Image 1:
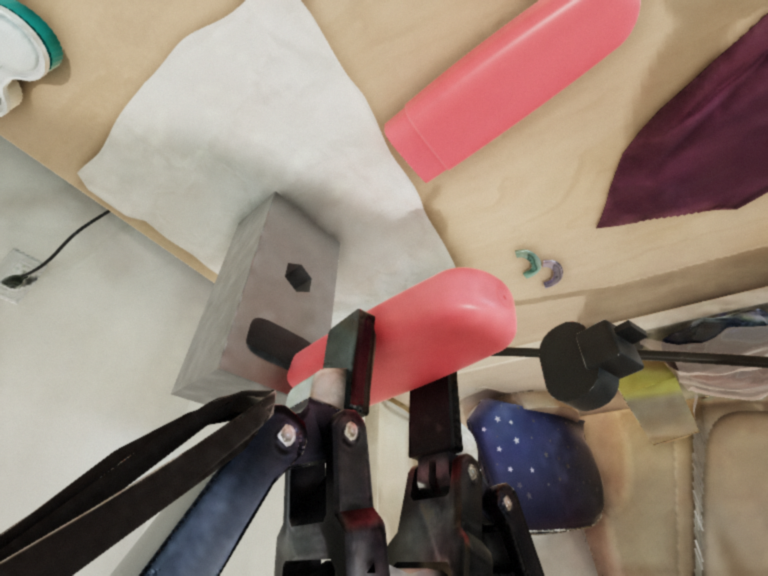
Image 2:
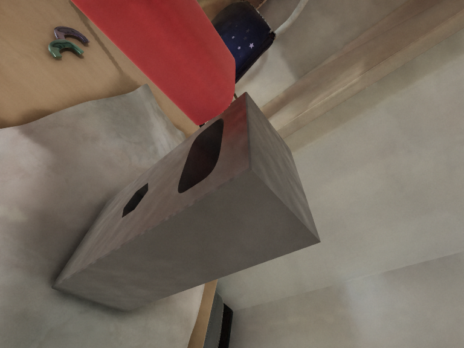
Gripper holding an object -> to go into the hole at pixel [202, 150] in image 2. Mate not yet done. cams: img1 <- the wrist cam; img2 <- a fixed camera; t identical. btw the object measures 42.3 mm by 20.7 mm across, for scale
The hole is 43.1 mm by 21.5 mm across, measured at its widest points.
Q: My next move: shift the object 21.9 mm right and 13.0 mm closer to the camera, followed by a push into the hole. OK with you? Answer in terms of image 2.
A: No. That move goes the wrong way. Swing the object's tail end 12° farther from the camera, pivoting on its leading end. Roll it 7° counterclockwise, as seen from its tail end. Move the object 21.9 mm left and 13.0 mm closer to the camera. Then guide it straight in.

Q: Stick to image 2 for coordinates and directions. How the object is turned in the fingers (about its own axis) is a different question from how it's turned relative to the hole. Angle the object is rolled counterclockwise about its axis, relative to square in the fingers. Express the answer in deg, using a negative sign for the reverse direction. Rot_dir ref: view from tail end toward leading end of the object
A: -4

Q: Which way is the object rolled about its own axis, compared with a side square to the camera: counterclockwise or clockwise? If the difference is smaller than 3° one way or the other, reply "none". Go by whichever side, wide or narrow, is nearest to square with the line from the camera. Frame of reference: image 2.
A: clockwise
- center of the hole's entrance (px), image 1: x=284, y=348
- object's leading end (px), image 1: x=326, y=382
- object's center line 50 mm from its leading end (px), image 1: x=389, y=351
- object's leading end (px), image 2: x=215, y=88
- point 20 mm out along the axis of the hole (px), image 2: x=164, y=114
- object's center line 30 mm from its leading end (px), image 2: x=161, y=20
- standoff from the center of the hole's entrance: 11.7 mm
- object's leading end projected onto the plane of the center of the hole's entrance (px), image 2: x=232, y=108
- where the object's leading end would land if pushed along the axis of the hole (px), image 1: x=310, y=389
